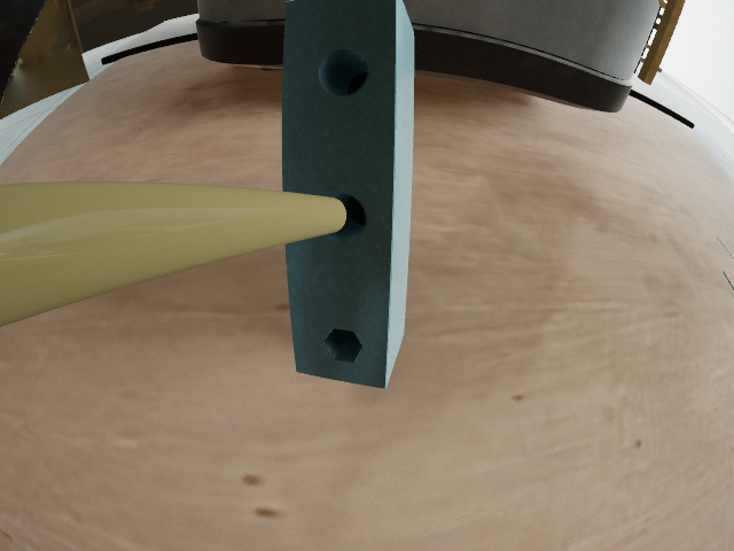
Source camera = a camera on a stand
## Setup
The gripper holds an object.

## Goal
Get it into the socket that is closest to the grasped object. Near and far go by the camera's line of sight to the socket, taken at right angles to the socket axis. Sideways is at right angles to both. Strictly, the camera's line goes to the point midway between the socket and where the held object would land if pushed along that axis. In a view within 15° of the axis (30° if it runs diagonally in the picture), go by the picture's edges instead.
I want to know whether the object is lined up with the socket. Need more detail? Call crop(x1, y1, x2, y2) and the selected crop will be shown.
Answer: crop(180, 80, 420, 320)
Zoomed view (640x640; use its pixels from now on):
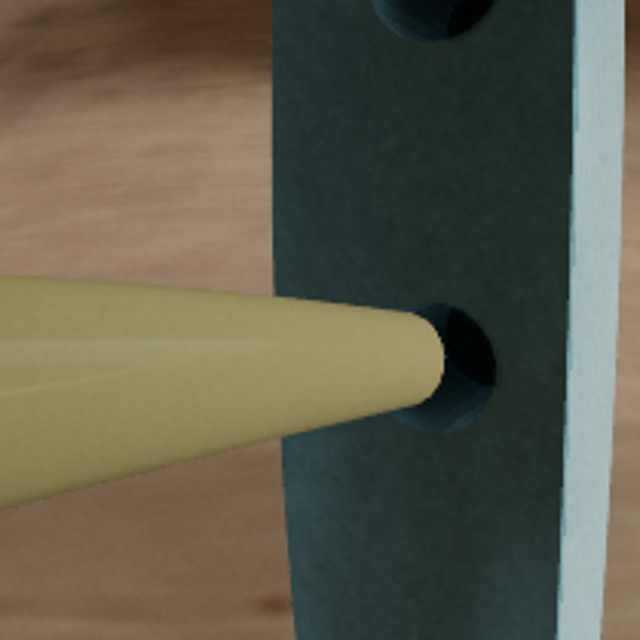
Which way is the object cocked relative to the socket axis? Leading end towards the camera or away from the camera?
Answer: towards
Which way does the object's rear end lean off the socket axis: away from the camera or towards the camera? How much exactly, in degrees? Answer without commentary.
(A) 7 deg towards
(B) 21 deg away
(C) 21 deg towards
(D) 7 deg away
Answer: D
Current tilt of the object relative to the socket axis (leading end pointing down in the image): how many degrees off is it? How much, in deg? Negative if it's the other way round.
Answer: +11
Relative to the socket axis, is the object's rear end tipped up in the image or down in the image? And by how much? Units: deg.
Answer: 11 deg up
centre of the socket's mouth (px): [431, 368]
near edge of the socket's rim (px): [489, 340]
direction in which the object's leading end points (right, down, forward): [0.43, -0.18, 0.88]
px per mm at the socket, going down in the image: 10.3
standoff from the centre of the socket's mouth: 6.1 mm
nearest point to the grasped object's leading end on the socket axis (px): [409, 379]
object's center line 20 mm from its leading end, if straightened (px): [302, 406]
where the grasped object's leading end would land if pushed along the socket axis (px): [425, 349]
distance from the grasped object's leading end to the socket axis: 1.9 mm
